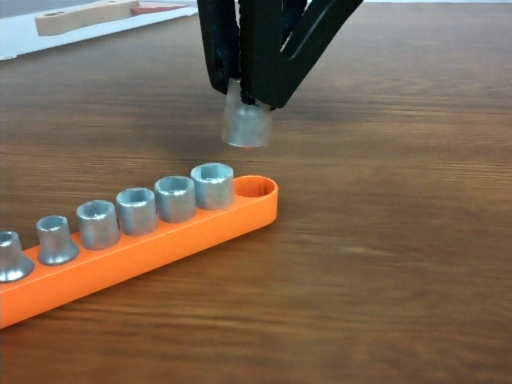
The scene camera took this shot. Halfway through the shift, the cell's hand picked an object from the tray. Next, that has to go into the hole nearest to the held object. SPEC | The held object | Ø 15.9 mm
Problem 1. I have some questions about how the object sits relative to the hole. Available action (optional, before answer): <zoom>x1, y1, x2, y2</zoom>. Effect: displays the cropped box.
<zoom>180, 90, 330, 240</zoom>
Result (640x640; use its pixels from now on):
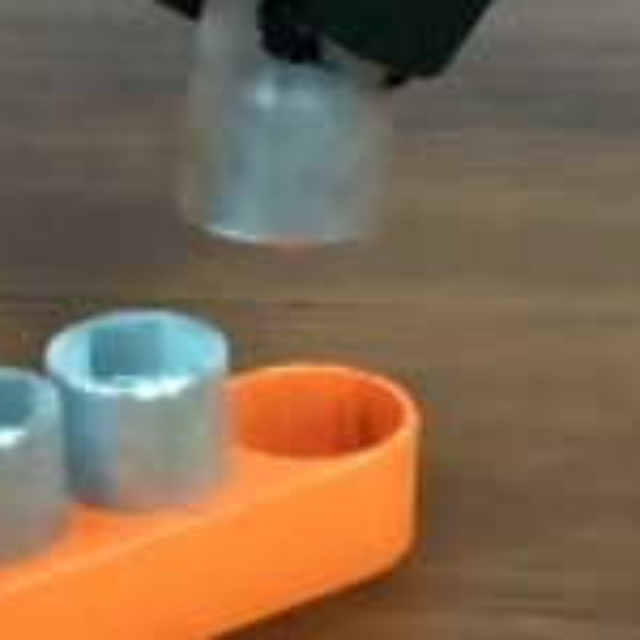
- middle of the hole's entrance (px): (309, 411)
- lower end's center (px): (276, 225)
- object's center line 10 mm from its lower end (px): (292, 98)
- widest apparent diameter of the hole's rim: 192 px
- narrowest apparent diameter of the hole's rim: 89 px
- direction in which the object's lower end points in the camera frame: [-0.14, 0.95, 0.29]
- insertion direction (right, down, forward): [0.01, 0.88, 0.47]

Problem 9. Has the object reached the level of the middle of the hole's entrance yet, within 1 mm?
no
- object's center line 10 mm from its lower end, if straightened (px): (273, 104)

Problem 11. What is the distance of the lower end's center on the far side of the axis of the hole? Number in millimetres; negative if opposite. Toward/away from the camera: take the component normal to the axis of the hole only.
-2

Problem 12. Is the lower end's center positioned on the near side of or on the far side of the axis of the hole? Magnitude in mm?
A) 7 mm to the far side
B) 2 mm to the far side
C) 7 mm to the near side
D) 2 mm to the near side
D

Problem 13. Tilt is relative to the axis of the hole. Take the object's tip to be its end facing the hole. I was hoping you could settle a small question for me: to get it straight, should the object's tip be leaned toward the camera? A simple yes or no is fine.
No

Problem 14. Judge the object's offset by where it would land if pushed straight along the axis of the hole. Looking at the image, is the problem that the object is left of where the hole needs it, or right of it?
It's left of it.

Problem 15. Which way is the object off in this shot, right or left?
It's off to the left.
